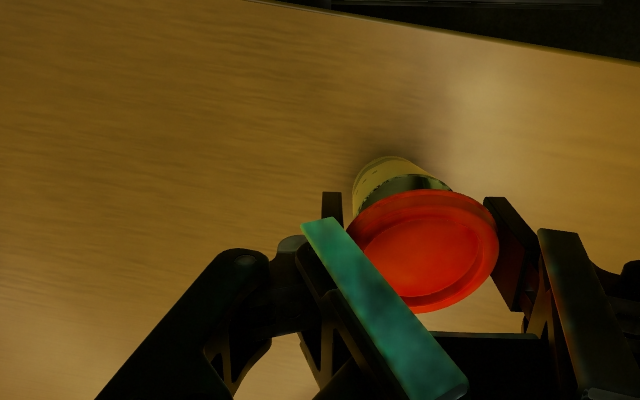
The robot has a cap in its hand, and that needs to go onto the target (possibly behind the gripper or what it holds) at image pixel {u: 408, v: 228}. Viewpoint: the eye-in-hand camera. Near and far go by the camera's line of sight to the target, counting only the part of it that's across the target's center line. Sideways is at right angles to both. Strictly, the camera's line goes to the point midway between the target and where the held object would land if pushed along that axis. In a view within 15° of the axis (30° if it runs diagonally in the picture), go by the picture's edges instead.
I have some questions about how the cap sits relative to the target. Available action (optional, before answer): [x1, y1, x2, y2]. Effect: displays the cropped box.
[220, 130, 480, 390]
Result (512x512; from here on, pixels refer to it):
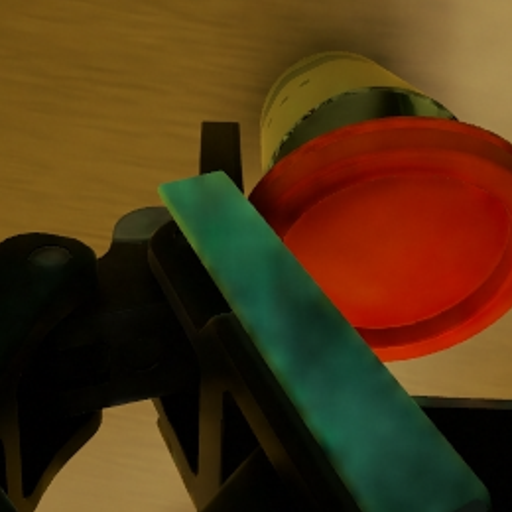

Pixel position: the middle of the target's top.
x=371, y=193

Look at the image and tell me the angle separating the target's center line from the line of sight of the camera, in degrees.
21.3

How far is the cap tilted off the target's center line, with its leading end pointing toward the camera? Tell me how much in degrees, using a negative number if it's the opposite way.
21.0

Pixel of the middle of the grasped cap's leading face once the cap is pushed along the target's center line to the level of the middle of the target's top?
x=361, y=171

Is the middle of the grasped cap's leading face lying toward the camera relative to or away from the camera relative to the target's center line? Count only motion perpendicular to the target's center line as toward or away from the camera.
toward

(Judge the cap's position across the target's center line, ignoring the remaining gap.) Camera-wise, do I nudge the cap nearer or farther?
farther

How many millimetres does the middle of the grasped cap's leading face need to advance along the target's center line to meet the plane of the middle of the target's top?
34.4 mm

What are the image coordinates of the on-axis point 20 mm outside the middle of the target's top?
x=385, y=230

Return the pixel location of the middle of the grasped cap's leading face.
x=387, y=235

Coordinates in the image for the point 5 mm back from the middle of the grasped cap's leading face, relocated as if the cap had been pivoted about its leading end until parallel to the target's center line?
x=391, y=246

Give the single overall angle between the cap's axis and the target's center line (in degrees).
21.7
